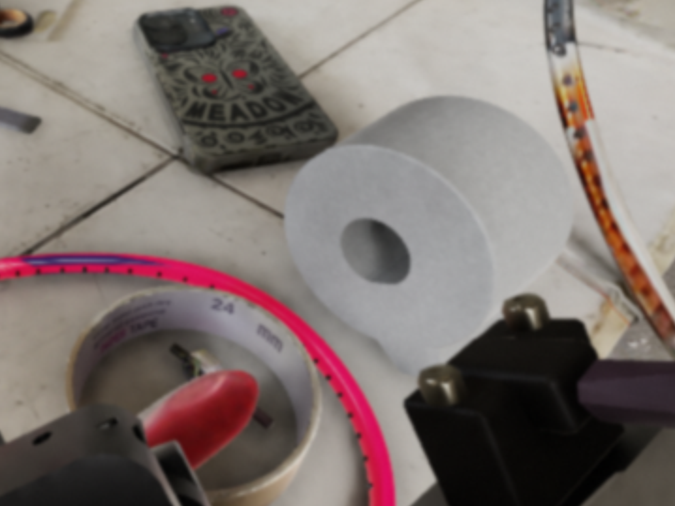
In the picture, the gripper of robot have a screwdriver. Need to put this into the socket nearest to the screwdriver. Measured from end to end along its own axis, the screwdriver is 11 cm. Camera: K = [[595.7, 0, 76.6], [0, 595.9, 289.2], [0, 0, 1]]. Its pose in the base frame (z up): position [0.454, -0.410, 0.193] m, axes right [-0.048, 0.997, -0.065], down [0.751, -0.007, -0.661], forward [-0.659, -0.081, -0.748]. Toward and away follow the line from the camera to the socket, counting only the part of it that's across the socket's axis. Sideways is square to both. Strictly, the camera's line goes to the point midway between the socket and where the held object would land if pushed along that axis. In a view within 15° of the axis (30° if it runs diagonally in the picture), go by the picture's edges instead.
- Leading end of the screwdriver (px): [252, 380]
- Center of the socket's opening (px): [373, 252]
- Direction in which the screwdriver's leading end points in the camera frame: [0.83, -0.48, 0.29]
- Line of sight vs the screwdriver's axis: 64°
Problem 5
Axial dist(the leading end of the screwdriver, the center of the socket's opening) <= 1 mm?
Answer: No
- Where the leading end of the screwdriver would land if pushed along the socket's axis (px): [398, 270]
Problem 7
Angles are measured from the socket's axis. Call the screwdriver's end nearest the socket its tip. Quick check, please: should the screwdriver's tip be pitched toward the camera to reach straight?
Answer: No
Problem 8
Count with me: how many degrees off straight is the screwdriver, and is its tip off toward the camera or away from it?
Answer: 3 degrees, toward the camera.
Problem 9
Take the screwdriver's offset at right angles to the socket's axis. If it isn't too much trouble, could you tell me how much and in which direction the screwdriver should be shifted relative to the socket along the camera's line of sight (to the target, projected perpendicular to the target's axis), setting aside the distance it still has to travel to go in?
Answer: 3 mm away from the camera
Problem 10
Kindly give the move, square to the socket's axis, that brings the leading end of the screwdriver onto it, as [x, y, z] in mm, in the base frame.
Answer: [-7.5, -6.0, 0.8]
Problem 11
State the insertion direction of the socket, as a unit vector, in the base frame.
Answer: [-0.63, 0.78, 0.00]
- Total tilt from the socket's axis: 3°
